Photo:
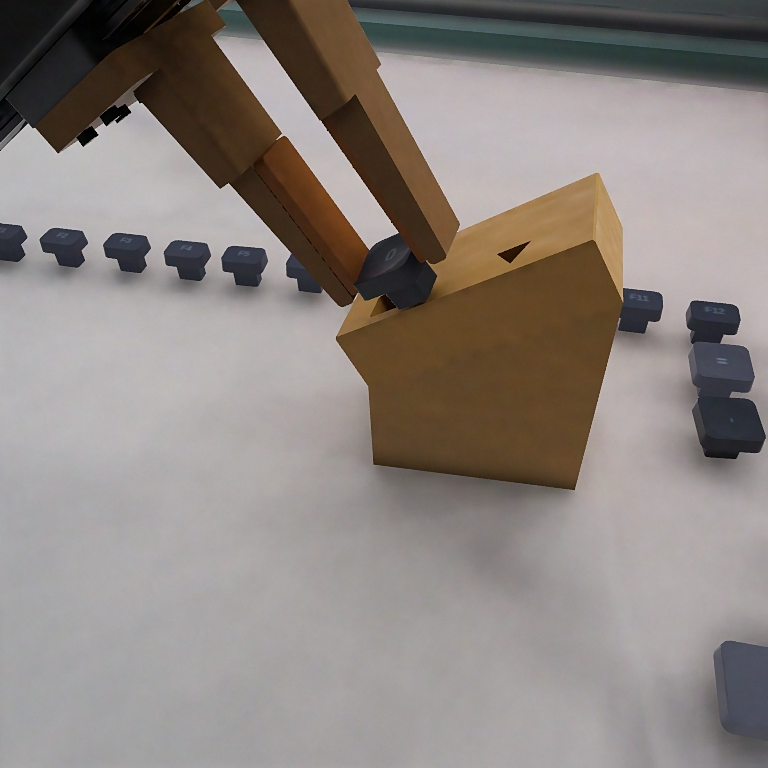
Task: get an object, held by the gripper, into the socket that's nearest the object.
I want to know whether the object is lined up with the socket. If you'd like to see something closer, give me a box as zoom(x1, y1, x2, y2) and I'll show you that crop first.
zoom(340, 220, 490, 370)
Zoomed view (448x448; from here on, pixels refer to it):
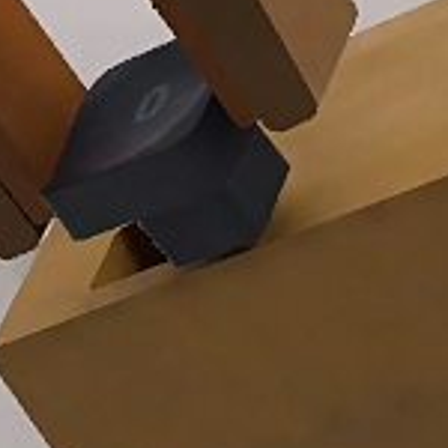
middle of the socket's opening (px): (152, 240)
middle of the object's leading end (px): (232, 216)
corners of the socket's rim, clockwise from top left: (117, 228), (216, 188), (189, 253), (87, 292)
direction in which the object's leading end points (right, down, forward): [0.59, 0.64, 0.49]
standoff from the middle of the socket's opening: 1.3 mm
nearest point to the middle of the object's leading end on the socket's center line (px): (143, 226)
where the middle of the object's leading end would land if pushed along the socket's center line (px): (240, 230)
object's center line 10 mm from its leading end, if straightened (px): (165, 106)
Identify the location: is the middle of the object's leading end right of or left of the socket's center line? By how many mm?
6.2 mm right
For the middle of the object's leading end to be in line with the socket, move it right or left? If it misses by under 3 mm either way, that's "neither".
left
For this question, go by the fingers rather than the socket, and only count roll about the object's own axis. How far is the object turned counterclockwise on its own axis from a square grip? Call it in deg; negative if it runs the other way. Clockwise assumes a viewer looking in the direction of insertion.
-7
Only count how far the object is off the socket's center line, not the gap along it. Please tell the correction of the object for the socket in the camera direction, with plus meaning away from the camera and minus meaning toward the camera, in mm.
+8.0 mm
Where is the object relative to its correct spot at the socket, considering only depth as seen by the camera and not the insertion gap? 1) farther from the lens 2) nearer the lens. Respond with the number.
2
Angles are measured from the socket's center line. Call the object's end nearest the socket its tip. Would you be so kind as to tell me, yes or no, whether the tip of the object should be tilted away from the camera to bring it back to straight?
No
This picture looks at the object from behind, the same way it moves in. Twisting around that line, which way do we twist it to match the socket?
Counterclockwise.
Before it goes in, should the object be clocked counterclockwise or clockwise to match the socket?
counterclockwise
